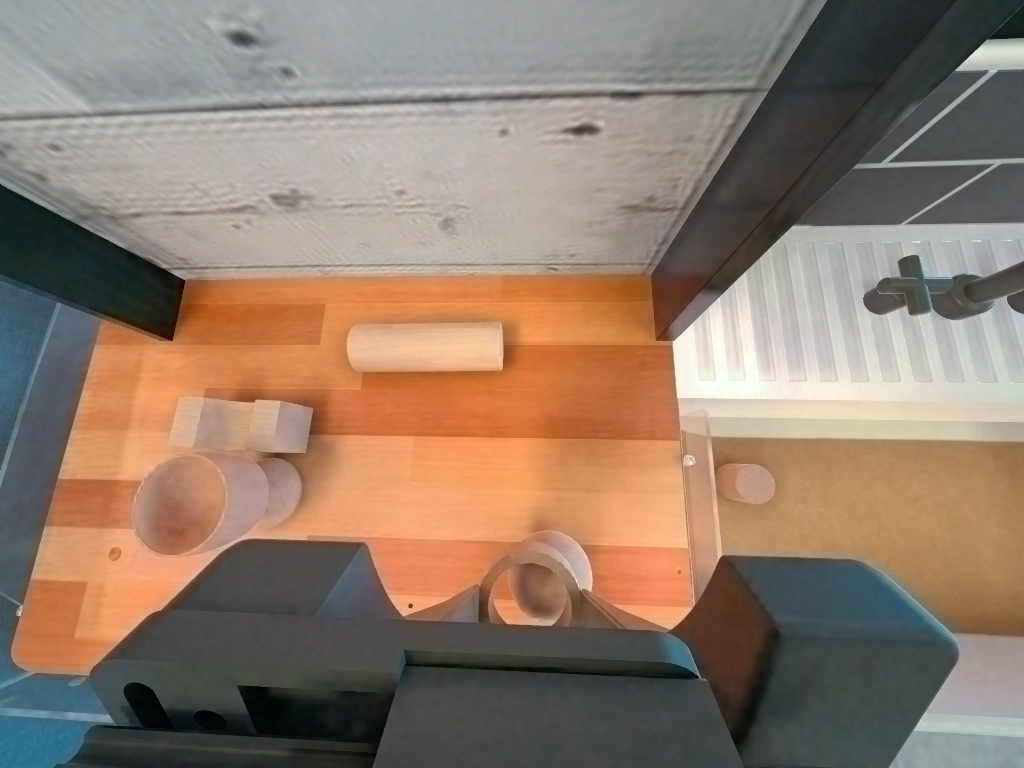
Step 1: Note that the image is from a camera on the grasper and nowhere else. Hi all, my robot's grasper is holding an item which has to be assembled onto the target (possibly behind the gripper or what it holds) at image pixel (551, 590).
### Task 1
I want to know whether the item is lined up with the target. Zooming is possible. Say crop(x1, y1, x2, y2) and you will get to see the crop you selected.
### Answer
crop(450, 520, 620, 690)
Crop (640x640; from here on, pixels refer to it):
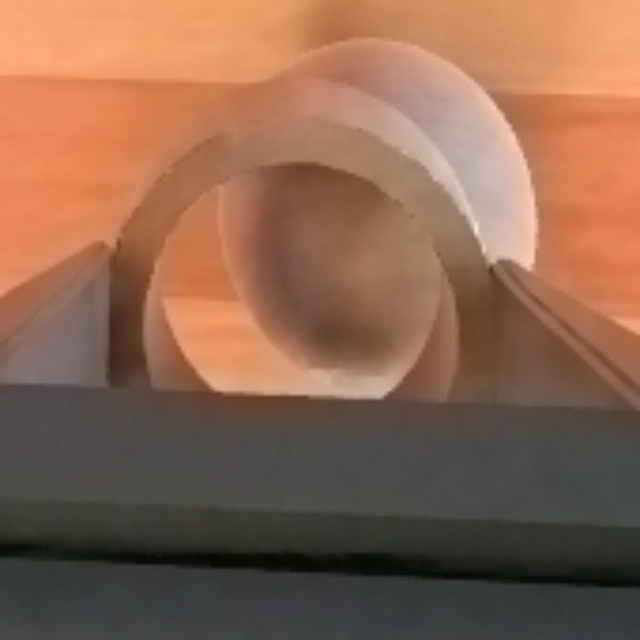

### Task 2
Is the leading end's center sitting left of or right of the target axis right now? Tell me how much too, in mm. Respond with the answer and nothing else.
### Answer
left, 10 mm

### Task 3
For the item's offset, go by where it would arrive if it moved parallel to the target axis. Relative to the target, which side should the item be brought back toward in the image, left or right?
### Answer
Right

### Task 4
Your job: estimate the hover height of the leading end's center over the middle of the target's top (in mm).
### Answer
3 mm

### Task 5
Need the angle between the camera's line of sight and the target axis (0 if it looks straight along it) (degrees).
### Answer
19 degrees

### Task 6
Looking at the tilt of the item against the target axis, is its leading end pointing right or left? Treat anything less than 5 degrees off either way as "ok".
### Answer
ok

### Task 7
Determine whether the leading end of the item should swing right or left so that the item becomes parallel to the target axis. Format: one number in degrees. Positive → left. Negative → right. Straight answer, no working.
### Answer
0

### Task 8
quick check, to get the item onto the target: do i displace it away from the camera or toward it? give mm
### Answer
away from the camera, 1 mm

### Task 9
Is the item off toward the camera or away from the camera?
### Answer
toward the camera

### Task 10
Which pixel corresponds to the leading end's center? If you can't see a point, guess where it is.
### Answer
(299, 268)

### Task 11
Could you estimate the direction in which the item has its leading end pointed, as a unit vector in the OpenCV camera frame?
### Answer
[0.05, 0.17, 0.99]

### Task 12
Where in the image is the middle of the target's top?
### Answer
(383, 264)
